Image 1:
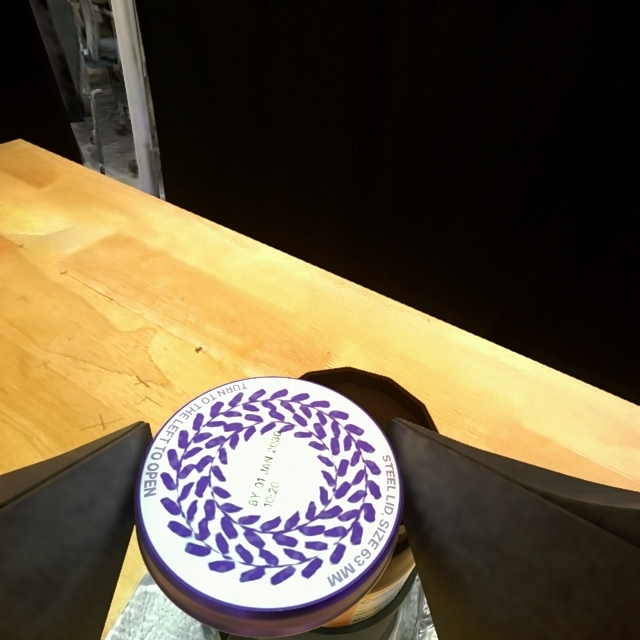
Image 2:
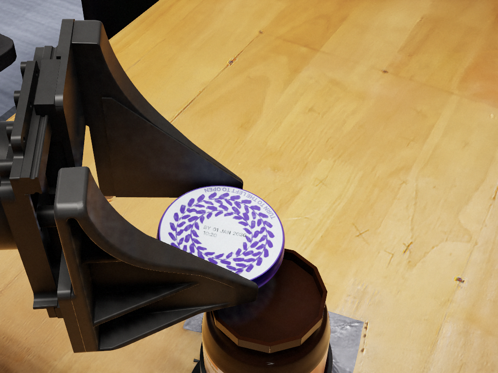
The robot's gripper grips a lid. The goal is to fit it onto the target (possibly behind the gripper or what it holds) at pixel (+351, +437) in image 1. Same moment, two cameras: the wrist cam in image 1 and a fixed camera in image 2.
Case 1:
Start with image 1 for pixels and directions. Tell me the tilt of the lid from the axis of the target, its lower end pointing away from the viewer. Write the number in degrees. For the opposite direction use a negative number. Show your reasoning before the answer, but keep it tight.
If it were straight, the lid would be seen about 26° from end-on
It's seen about 32° from end-on
Its tail end leans 32 - 26 = 6° away from the viewer, so its lower end points toward the viewer
Answer: -6

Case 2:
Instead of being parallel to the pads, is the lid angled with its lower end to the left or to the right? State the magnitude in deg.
1 degree left

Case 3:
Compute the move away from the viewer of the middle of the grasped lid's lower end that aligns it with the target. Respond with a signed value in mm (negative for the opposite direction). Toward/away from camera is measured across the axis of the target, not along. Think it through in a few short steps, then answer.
Image 1: lower end at [272, 488], target at [351, 437]
Image 2: lower end at [220, 242], target at [268, 291]
Let g be the gap along the axis, d the offset away from image 1's camera, and s the offset to the right in image 1
s ≈ -20.1 mm
In image 1 it looks -17.8 mm out along the axis: 0.55 g + 0.83 d + 0.1 s = -17.8
In image 2 it looks -25.8 mm across the axis (right is positive): 1.0 d - 0.04 s = -25.8
Solving: g = 11.4 mm, d = -26.6 mm
Answer: +26.6

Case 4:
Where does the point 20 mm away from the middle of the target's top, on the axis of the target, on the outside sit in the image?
[360, 399]

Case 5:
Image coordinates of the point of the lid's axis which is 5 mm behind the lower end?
[273, 477]

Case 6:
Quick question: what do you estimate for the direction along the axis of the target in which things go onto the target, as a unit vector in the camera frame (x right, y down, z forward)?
[-0.08, 0.73, 0.68]

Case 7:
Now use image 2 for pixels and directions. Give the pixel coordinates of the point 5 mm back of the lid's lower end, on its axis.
[221, 237]

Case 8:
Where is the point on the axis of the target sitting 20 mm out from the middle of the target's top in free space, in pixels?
[269, 269]

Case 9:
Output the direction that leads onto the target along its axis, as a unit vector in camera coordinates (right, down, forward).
[0.00, 0.68, 0.73]

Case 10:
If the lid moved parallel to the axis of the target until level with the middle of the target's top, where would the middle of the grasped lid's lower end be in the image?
[221, 255]

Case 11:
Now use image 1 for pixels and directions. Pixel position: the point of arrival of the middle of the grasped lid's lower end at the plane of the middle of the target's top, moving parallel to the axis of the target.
[272, 507]

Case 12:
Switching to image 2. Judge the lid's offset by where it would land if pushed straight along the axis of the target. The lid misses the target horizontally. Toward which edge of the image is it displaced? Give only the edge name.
left

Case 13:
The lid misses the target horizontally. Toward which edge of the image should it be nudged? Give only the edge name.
right
